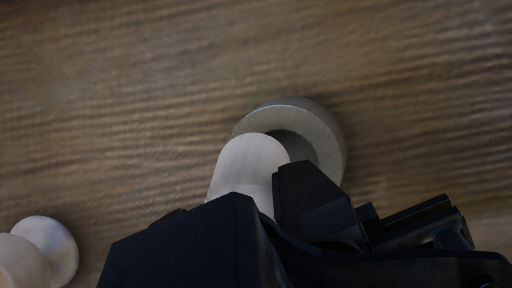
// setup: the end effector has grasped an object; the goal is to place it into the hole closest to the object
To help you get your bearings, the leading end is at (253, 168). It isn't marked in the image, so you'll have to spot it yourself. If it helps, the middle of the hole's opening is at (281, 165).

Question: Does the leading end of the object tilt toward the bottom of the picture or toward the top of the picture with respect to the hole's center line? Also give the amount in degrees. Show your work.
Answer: Leading end at (253, 168)
30 mm back along its center line: (252, 191)
If it were straight, that would be at (236, 189)
The difference has a component of 1.8 px toward the bottom of the picture
At about 2.71 px/mm, that's 1.8 / 2.71 = 0.7 mm
Its tail end leans asin(0.7 / 30) = 1° that way, so its leading end points toward the top of the picture
Answer: Up, 1 deg
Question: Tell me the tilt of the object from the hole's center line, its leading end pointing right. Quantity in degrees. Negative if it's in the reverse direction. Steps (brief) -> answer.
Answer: Leading end at (253, 168)
30 mm back along its center line: (252, 191)
If it were straight, that would be at (236, 189)
The difference has a component of 16.0 px right
At about 2.76 px/mm, that's 16.0 / 2.76 = 5.8 mm
Its tail end leans asin(5.8 / 30) = 11° that way, so its leading end points left
Answer: -11
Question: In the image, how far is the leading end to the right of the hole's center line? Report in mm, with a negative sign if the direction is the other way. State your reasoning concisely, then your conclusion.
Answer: Leading end at (253, 168), hole at (281, 165)
Gap along the axis ≈ 17.0 mm
Pushed straight in, it lands at (262, 159)
Its miss has a component of 19.7 px left
Scale that way ≈ 2.29 px/mm
Offset = 19.7 / 2.29 = 8.6 mm
Answer: -8.6
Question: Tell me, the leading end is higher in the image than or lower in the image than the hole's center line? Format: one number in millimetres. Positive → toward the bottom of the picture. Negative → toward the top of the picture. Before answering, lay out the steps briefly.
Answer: Leading end at (253, 168), hole at (281, 165)
Gap along the axis ≈ 17.0 mm
Pushed straight in, it lands at (262, 159)
Its miss has a component of 5.5 px toward the top of the picture
Scale that way ≈ 2.25 px/mm
Offset = 5.5 / 2.25 = 2.4 mm
Answer: -2.4
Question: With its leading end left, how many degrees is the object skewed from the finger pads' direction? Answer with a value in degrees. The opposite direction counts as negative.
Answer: 0
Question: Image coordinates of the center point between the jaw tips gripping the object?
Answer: (245, 218)
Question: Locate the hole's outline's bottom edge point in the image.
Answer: (281, 201)
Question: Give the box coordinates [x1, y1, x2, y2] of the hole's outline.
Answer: [245, 129, 318, 201]
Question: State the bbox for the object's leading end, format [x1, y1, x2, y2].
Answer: [217, 132, 290, 203]
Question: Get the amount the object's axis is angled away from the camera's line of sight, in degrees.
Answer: 16 deg
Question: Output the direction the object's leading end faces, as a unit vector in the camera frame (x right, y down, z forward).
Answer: [0.01, -0.23, 0.97]
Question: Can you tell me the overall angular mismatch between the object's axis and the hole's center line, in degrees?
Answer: 11 deg
